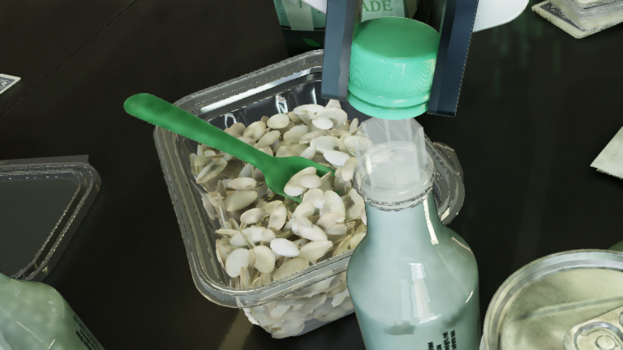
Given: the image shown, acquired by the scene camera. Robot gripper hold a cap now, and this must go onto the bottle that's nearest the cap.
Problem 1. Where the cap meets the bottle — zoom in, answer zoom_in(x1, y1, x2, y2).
zoom_in(300, 0, 510, 210)
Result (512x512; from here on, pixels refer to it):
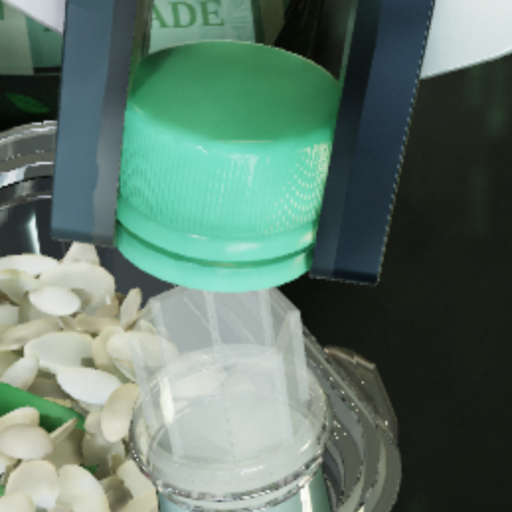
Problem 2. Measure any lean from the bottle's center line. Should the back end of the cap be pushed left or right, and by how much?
Left, 14°
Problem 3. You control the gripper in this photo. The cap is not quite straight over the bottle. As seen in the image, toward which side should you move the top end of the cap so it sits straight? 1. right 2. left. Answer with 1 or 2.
2
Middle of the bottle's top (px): (213, 325)
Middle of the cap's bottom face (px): (216, 230)
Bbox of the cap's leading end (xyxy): [108, 174, 324, 292]
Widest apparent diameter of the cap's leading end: 217 px
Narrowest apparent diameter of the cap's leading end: 117 px
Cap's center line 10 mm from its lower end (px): (225, 154)
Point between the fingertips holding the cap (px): (217, 232)
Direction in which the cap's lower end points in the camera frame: [-0.02, 0.76, 0.65]
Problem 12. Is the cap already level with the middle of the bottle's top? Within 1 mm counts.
No
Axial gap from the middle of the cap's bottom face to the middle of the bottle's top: 14.1 mm
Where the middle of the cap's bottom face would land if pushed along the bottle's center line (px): (230, 323)
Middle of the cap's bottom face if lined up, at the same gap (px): (197, 232)
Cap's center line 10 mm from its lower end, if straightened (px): (204, 157)
